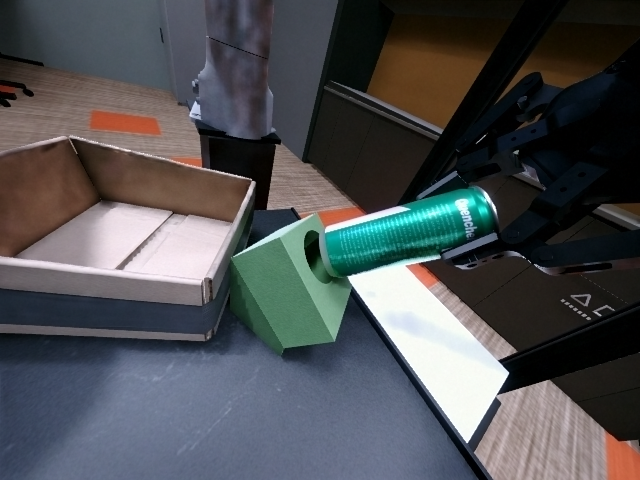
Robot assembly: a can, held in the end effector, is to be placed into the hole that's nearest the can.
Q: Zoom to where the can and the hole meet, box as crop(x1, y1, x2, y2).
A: crop(250, 100, 570, 420)
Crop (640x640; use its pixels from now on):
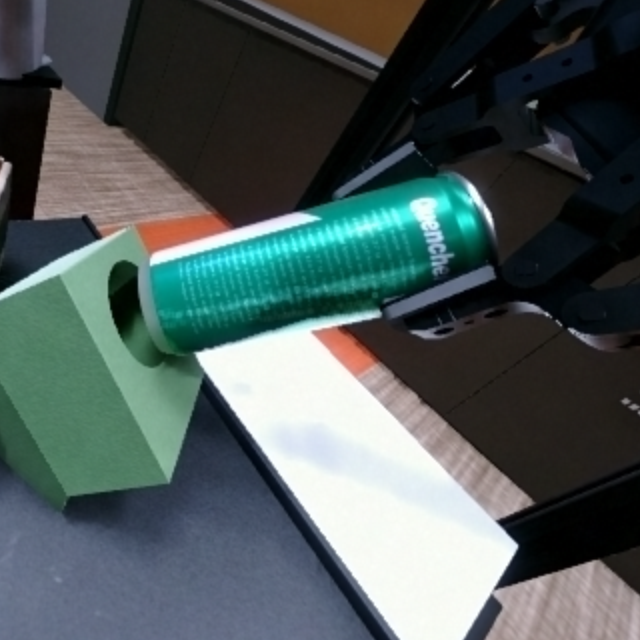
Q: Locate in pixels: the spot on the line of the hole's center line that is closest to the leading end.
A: [155, 307]
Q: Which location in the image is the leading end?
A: [154, 306]
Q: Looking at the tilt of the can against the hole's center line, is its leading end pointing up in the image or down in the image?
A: up
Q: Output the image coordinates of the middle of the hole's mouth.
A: [140, 312]
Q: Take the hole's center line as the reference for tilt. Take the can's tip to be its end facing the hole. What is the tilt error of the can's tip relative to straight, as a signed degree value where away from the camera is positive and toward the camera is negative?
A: -8°
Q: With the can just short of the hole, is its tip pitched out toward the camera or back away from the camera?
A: Out toward the camera
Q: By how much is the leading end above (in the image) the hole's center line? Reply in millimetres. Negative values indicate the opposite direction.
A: 0.4
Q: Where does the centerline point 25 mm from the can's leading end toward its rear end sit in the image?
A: [203, 295]
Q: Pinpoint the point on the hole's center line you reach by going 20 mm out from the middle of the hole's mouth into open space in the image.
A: [175, 300]
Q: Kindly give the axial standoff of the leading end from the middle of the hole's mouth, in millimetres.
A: 8.5 mm
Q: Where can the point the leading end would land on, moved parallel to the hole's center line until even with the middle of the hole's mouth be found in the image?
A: [140, 311]
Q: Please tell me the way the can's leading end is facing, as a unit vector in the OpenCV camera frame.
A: [-0.92, 0.24, 0.29]
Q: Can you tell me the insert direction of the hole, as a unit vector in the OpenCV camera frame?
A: [-0.85, 0.33, 0.42]
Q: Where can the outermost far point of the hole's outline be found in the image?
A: [161, 305]
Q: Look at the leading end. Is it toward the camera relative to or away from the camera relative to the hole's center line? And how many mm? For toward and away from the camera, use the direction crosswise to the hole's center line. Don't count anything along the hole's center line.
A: Hard to tell from this view: somewhere between 4.0 mm toward and 6.0 mm away. A closer look or another angle would help.
